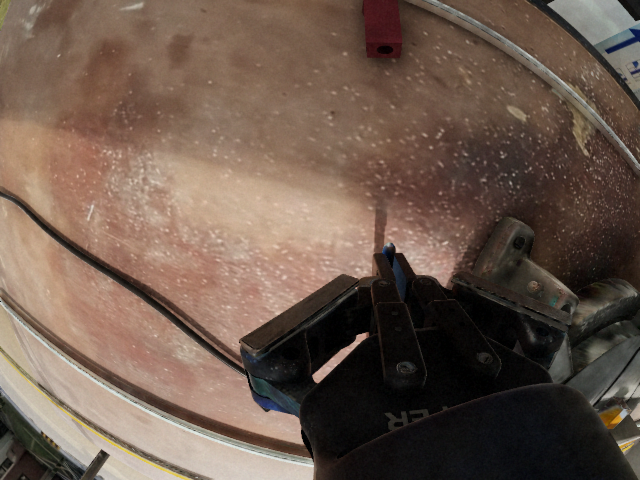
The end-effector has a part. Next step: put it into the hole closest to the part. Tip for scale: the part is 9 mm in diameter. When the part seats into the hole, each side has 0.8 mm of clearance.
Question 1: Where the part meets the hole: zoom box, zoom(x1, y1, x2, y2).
zoom(220, 0, 540, 320)
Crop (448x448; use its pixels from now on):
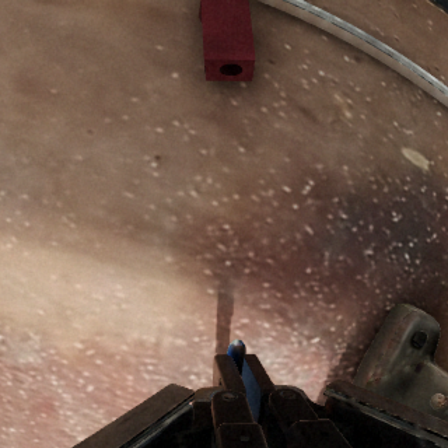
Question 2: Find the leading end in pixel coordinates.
(238, 342)
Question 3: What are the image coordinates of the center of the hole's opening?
(231, 69)
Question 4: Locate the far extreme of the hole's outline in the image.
(231, 75)
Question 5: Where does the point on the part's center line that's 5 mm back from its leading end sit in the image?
(236, 352)
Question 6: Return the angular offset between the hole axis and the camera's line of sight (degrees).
56
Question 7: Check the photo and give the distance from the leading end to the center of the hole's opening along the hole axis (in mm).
125
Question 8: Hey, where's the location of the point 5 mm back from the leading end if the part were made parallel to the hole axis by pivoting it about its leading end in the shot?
(237, 354)
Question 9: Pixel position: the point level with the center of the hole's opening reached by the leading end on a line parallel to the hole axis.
(235, 69)
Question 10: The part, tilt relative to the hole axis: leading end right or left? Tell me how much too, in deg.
4° right
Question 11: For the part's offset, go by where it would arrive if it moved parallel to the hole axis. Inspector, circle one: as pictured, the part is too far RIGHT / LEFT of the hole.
Right
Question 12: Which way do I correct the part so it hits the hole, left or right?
left
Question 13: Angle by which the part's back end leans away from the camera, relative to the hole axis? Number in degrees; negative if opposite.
28
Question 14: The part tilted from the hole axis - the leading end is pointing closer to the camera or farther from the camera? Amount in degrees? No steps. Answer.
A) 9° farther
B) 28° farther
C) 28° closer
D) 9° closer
C
